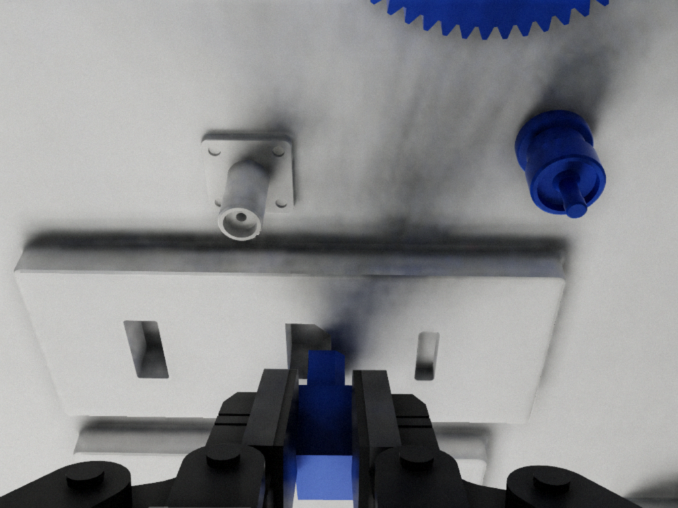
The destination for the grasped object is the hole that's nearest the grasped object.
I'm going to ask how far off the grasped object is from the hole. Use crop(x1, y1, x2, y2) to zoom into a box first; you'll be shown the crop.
crop(200, 248, 460, 508)
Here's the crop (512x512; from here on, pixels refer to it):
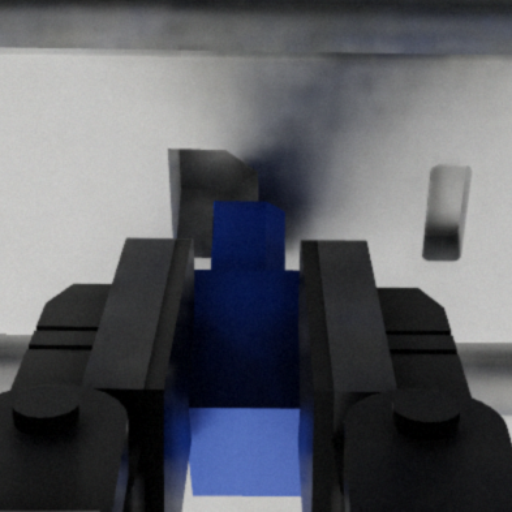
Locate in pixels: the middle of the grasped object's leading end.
(250,241)
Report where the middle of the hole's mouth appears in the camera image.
(214,206)
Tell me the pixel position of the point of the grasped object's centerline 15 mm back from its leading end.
(248,357)
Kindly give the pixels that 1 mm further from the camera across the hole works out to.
5.8
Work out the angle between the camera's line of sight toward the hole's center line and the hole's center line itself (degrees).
48
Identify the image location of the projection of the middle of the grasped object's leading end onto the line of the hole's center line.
(213,224)
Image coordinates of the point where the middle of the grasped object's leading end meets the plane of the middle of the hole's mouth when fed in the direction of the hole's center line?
(251,222)
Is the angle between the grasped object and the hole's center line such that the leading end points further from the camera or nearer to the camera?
Nearer
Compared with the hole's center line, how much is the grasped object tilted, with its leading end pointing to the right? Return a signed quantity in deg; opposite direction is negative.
-1
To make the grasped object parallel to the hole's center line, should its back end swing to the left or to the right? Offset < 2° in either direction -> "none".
none
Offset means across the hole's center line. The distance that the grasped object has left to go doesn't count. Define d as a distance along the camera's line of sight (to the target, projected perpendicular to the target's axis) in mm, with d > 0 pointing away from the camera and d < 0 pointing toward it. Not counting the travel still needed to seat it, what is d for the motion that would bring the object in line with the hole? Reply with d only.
-3
